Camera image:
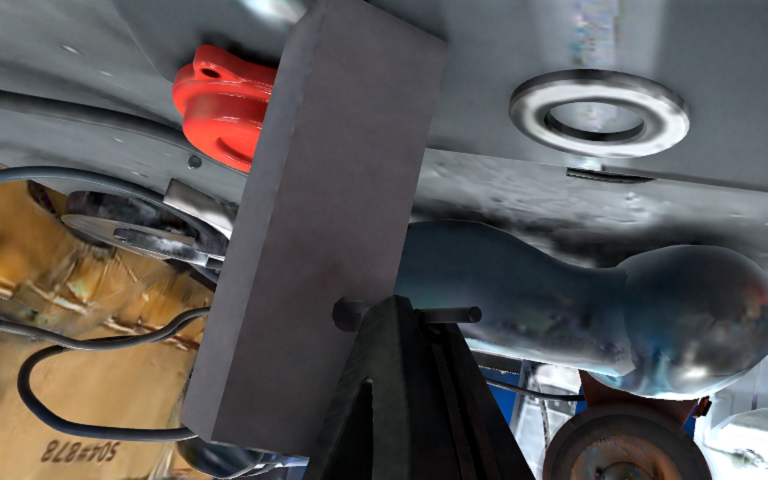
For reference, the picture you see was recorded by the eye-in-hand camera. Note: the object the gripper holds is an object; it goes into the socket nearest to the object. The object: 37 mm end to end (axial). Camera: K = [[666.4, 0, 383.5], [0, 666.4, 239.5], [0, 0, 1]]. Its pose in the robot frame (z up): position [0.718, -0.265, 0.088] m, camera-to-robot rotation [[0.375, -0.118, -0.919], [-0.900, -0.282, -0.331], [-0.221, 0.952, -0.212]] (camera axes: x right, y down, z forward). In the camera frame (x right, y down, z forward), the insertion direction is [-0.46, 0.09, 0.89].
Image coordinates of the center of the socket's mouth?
(349, 314)
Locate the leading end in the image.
(369, 317)
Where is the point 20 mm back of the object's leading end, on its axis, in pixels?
(419, 315)
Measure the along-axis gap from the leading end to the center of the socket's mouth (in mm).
1.1
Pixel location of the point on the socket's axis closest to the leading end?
(351, 314)
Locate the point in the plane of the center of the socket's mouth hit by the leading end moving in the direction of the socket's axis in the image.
(367, 317)
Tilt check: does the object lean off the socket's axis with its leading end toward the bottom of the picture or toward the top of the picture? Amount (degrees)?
1 deg down
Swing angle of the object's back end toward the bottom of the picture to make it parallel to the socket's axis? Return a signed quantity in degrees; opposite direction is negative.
+1
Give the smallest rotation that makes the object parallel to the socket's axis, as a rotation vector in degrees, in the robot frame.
[0, -1, 0]
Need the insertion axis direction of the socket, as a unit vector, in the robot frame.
[-1.00, 0.09, 0.00]
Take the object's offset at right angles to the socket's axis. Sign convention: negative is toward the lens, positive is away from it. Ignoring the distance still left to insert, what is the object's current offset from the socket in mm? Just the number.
3.9
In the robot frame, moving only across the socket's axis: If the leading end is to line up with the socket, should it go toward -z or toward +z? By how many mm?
0.4 mm +z
